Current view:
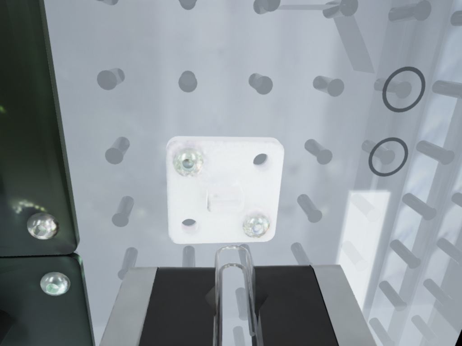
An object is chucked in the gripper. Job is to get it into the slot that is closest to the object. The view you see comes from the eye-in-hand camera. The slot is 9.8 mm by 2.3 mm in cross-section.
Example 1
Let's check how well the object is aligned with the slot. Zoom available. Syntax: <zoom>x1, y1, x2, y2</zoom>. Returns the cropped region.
<zoom>120, 96, 370, 346</zoom>
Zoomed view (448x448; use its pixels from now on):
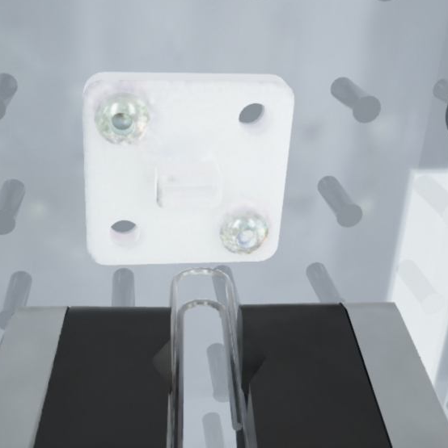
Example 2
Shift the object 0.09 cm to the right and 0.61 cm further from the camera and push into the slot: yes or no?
No. Tilt the object's tail end 4° to the right and 7° further from the camera, pivoting on its leading end. Roll it 2° clockwise, as seen from its tail end. Then make that move, and push it straight in.
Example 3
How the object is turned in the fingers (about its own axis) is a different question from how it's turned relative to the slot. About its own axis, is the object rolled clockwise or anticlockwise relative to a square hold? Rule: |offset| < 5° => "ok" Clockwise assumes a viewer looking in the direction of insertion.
ok
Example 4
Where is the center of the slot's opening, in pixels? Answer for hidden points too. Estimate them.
(189,191)
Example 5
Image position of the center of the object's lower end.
(200,268)
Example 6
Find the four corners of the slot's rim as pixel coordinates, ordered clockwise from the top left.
(164,186), (215,186), (215,196), (163,197)
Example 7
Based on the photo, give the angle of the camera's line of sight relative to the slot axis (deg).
28
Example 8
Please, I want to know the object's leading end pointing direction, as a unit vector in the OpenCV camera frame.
[-0.02, -0.27, 0.96]
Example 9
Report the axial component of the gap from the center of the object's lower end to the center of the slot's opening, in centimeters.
3.30
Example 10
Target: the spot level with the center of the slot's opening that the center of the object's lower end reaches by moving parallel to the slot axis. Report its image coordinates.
(179,164)
